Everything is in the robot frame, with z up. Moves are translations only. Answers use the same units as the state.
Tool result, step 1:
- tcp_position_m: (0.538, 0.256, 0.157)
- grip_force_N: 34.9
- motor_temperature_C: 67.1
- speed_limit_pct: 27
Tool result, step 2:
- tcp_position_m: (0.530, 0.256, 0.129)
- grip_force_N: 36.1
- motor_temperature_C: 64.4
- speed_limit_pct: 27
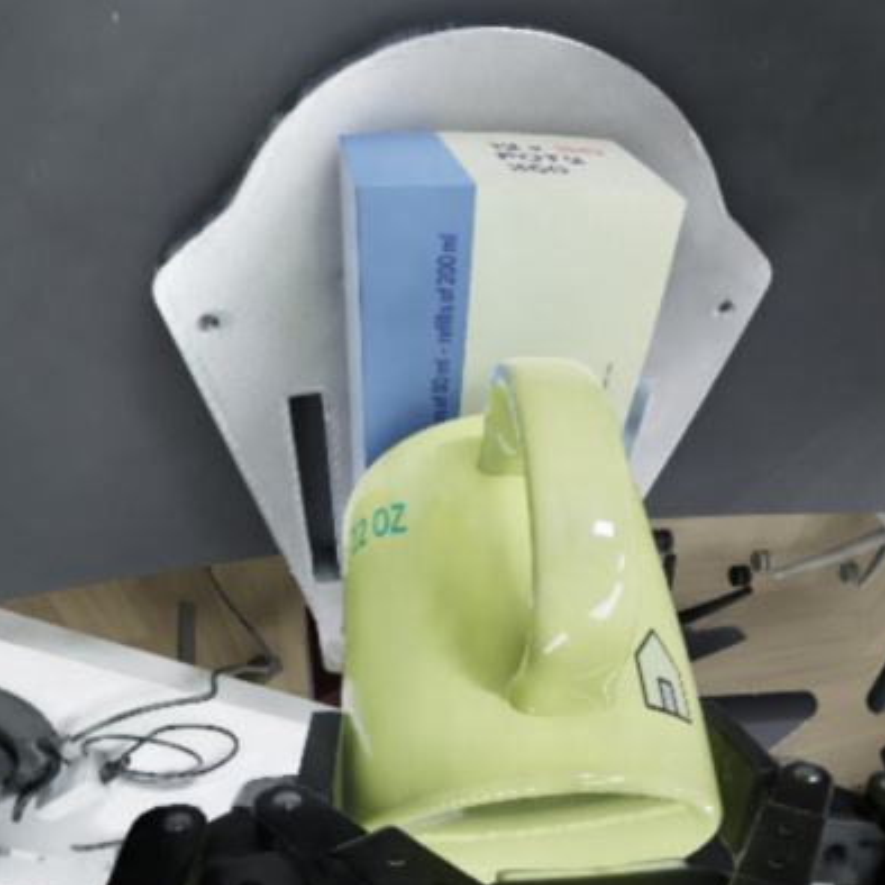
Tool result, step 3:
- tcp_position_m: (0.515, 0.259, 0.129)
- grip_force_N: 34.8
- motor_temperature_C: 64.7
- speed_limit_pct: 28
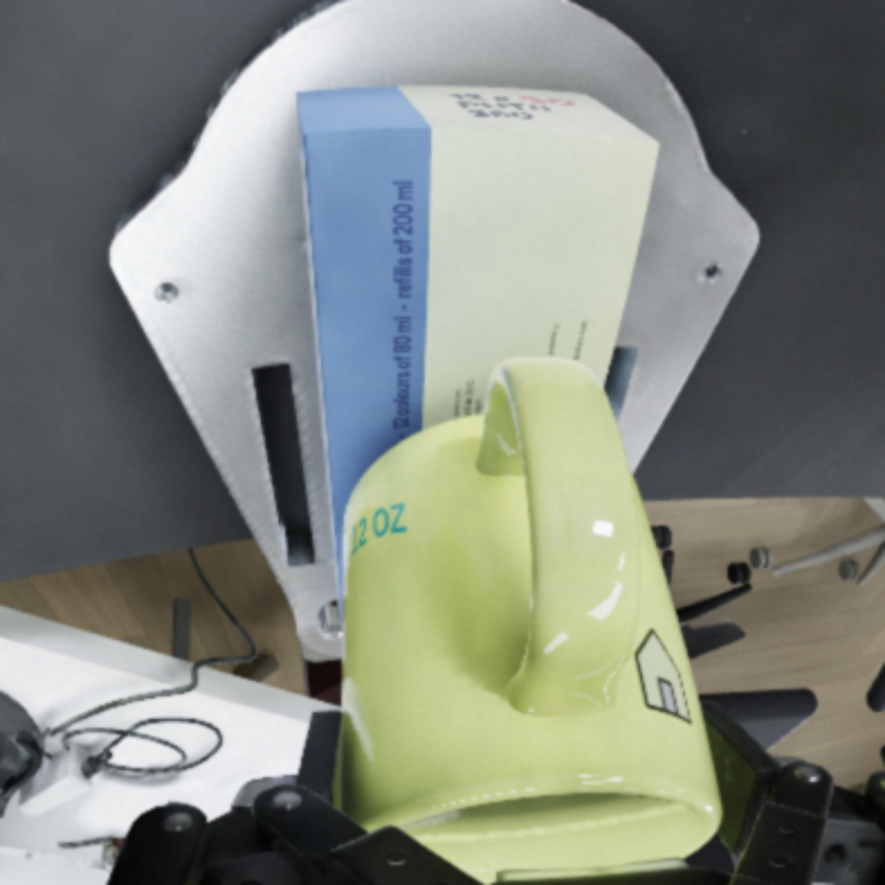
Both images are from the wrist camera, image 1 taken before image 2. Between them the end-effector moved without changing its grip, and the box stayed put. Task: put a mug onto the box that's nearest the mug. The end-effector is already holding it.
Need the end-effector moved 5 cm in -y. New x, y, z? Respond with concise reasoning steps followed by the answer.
Now at (0.515, 0.259, 0.129)
Move by (0.000, -0.050, 0.000)
x: 0.515 + 0.000 = 0.515
y: 0.259 - 0.050 = 0.209
z: 0.129 + 0.000 = 0.129
Final answer: (0.515, 0.209, 0.129)
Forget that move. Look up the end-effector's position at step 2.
(0.530, 0.256, 0.129)
